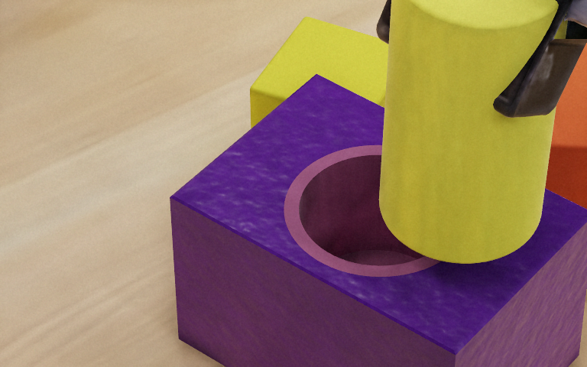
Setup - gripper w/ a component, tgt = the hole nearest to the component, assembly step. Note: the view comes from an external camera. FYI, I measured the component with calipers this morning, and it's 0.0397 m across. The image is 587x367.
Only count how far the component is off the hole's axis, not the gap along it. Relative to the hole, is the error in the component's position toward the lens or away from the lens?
Toward the lens
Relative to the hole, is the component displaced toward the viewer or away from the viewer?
Toward the viewer
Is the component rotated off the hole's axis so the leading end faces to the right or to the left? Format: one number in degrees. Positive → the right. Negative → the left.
-1
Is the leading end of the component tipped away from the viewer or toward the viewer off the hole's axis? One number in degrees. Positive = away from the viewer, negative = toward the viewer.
2
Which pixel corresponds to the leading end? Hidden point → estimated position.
x=460, y=206
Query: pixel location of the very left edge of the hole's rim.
x=298, y=205
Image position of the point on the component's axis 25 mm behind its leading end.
x=467, y=132
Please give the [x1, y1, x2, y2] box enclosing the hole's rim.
[299, 155, 458, 265]
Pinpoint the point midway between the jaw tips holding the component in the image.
x=460, y=79
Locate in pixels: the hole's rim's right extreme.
x=458, y=212
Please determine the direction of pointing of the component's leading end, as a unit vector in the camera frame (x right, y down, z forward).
[-0.02, 0.70, 0.71]
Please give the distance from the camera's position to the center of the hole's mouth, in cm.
58.4 cm
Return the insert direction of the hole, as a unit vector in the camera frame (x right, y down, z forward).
[0.01, 0.73, 0.68]
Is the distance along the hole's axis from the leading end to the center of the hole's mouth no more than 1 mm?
no
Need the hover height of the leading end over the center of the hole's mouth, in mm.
21.0
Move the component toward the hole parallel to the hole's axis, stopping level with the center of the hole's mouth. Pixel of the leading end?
x=456, y=266
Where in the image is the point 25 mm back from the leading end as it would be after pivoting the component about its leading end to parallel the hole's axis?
x=464, y=129
